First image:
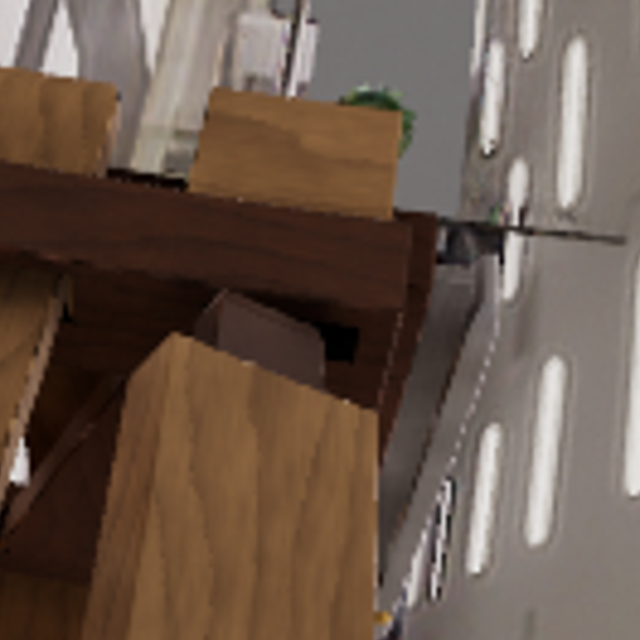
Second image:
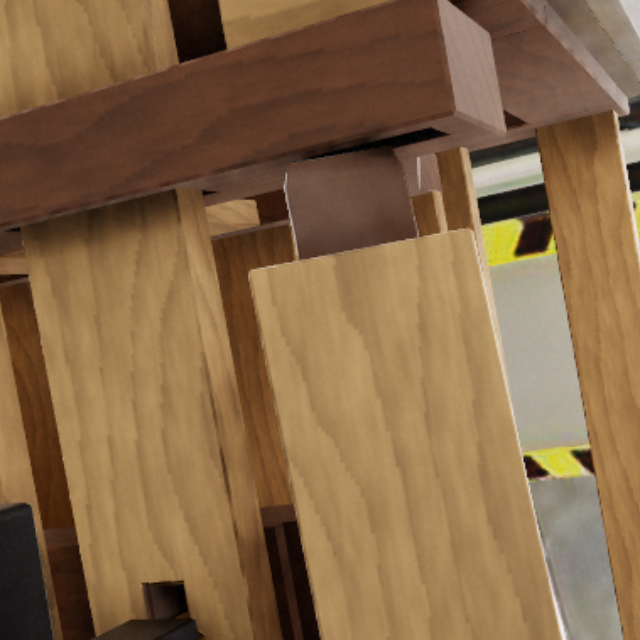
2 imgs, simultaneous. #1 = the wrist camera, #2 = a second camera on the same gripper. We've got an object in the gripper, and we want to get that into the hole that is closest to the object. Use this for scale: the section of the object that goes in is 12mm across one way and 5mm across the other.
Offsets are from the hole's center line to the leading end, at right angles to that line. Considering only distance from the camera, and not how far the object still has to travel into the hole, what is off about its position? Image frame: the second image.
It is too close to the camera

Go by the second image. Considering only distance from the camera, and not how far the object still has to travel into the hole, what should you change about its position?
Move it farther from the camera

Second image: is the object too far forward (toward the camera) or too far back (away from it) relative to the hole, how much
too far forward, 3.4 mm

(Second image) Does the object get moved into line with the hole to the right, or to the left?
right

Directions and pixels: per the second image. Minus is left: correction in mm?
3.3 mm

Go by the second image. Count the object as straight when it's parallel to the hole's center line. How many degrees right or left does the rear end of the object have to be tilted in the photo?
2° left.

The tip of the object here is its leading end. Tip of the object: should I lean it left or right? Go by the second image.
Right.

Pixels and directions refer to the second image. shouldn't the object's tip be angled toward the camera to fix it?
yes
